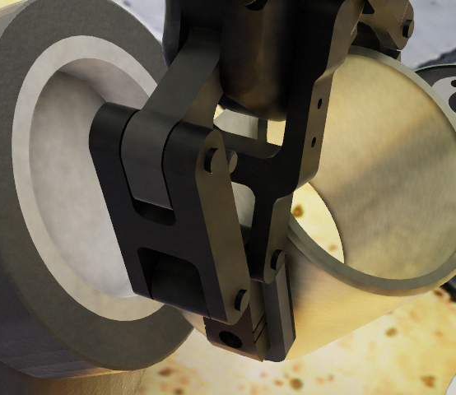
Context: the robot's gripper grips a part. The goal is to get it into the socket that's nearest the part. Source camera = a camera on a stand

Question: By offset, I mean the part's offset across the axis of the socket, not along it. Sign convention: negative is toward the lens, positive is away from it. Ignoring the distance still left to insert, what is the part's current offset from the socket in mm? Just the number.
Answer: 21.5
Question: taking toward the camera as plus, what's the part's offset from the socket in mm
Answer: -21.5 mm
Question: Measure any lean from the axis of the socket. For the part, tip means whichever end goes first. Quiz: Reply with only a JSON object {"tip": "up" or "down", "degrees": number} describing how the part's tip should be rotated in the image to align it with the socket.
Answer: {"tip": "up", "degrees": 15}
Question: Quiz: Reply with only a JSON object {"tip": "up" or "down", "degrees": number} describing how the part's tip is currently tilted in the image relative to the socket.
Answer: {"tip": "down", "degrees": 15}
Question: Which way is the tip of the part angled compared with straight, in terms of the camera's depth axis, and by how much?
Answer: Away from the camera, 23°
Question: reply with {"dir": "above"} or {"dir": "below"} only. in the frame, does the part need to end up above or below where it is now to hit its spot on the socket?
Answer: {"dir": "above"}
